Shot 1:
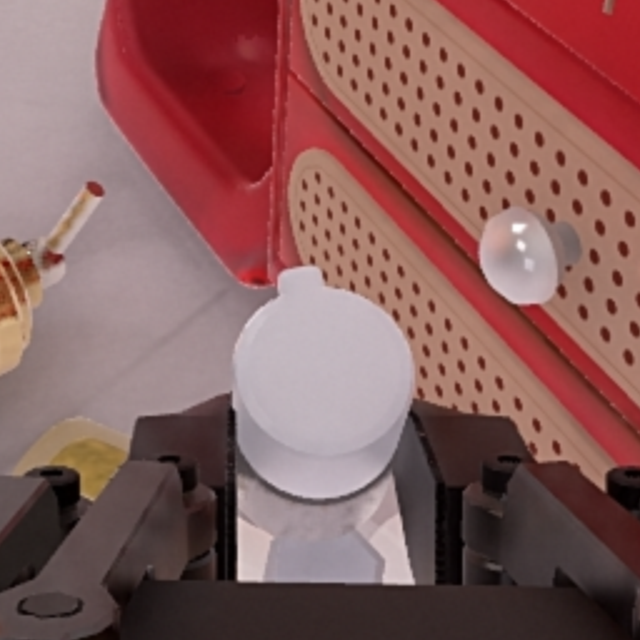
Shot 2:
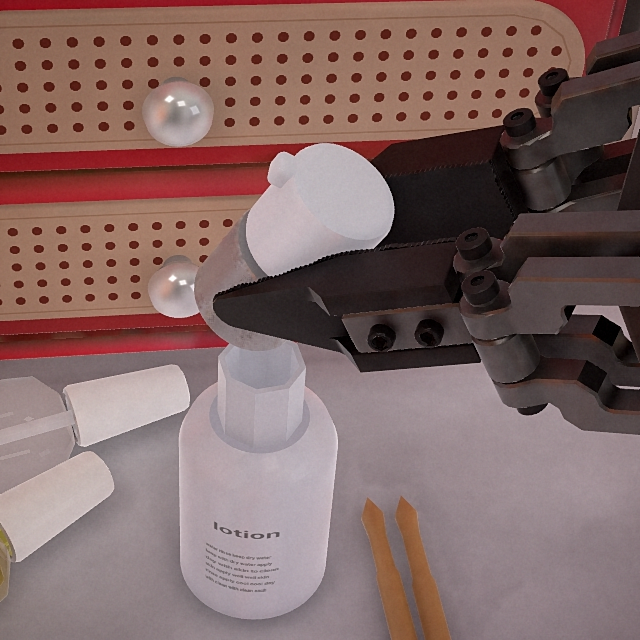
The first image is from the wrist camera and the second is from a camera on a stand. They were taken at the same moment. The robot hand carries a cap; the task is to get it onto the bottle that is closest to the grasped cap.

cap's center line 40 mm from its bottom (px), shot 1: [321, 379]

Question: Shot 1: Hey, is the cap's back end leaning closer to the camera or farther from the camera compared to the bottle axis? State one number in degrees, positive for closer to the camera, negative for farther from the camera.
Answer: 27.8

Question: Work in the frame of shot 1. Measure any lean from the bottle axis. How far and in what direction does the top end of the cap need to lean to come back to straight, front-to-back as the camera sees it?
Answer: 27.8° away from the camera
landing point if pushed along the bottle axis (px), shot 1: [303, 549]
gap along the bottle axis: 20.3 mm
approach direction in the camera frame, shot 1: [-0.01, 0.84, 0.54]
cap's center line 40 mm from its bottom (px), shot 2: [334, 203]
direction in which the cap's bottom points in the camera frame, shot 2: [-0.49, 0.49, 0.72]
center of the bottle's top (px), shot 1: [324, 568]
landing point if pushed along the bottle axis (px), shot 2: [241, 367]
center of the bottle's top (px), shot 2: [262, 361]
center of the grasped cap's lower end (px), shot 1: [309, 462]

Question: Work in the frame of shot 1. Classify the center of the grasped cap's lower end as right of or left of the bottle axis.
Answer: left
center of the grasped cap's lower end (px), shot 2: [243, 303]
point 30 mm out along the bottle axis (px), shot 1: [336, 436]

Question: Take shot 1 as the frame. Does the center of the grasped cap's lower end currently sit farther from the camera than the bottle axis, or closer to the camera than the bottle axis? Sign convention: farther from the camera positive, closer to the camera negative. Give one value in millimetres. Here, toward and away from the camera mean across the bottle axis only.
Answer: 3.4

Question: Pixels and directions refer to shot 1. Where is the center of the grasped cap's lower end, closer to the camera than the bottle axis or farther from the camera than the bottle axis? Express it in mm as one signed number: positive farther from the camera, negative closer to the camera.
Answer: 3.4

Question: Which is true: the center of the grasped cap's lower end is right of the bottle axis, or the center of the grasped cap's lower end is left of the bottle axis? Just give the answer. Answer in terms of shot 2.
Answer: left

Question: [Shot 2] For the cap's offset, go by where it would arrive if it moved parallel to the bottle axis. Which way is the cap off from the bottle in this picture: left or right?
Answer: left
